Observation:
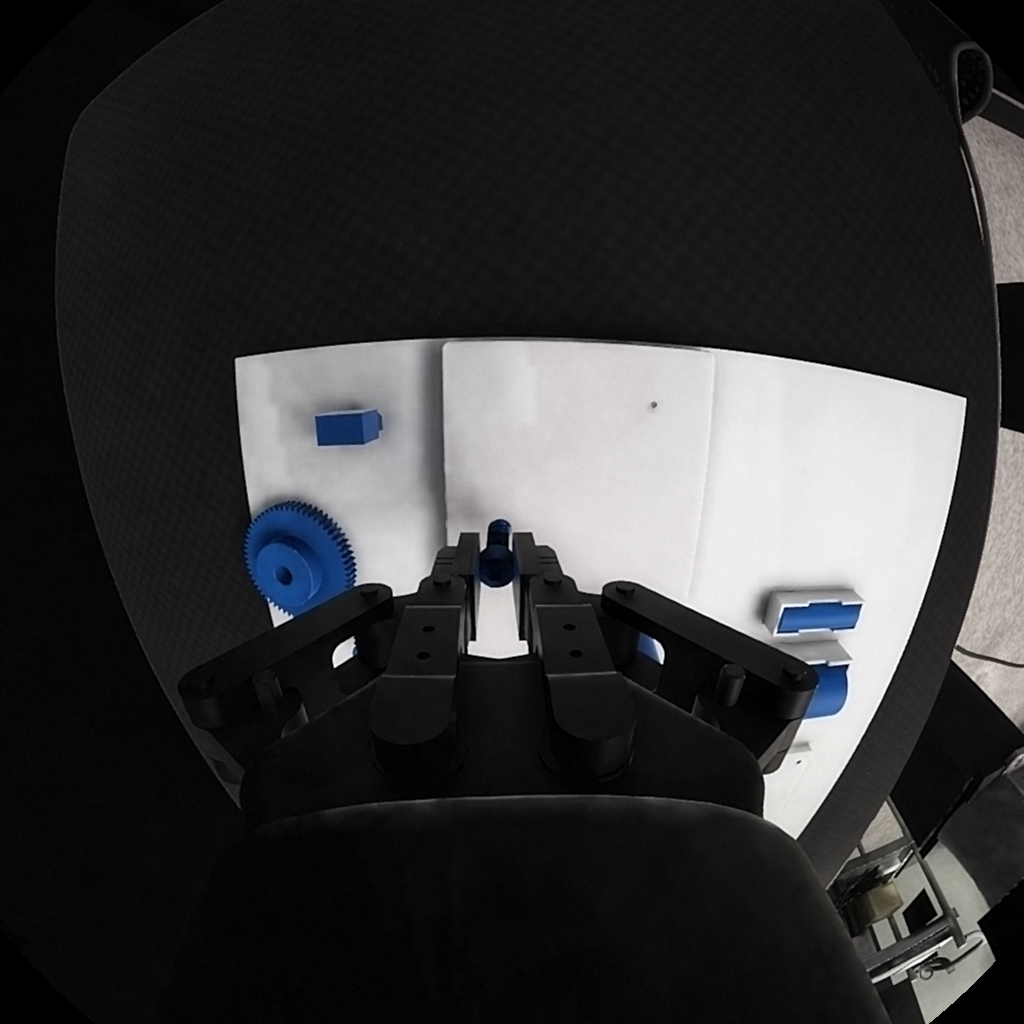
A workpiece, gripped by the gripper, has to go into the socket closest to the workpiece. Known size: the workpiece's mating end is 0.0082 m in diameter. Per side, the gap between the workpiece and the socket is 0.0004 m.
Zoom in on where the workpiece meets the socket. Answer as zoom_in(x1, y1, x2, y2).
zoom_in(430, 460, 550, 580)
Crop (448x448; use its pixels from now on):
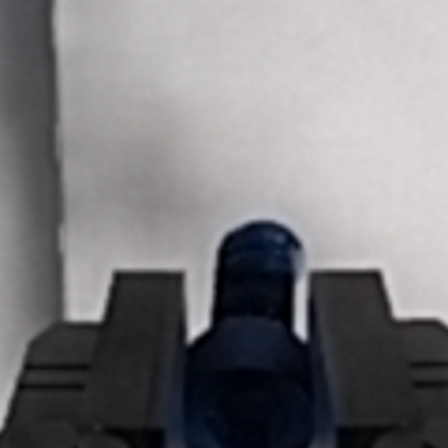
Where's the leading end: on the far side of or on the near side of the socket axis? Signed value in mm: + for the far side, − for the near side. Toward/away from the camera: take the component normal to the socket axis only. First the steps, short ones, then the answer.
Leading end at [256, 255], socket at [263, 259]
Gap along the axis ≈ 11.0 mm
Pushed straight in, it lands at [268, 220]
Its miss has a component of 38.1 px to the near side
Scale that way ≈ 8.57 px/mm
Offset = 38.1 / 8.57 = 4.4 mm
Answer: -4.4
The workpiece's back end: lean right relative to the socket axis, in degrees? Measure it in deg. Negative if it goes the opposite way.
9
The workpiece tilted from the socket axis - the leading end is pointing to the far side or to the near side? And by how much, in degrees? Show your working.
Leading end at [256, 255]
20 mm back along its center line: [249, 370]
If it were straight, that would be at [228, 329]
The difference has a component of 33.4 px to the far side
At about 9.85 px/mm, that's 33.4 / 9.85 = 3.4 mm
Its back end leans asin(3.4 / 20) = 10° that way, so its leading end points to the near side
Answer: Near side, 10 deg
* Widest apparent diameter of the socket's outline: 82 px
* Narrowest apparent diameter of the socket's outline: 76 px
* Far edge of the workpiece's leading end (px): [243, 287]
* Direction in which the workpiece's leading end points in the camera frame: [0.01, -0.50, 0.86]
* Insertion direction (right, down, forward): [0.10, -0.31, 0.95]
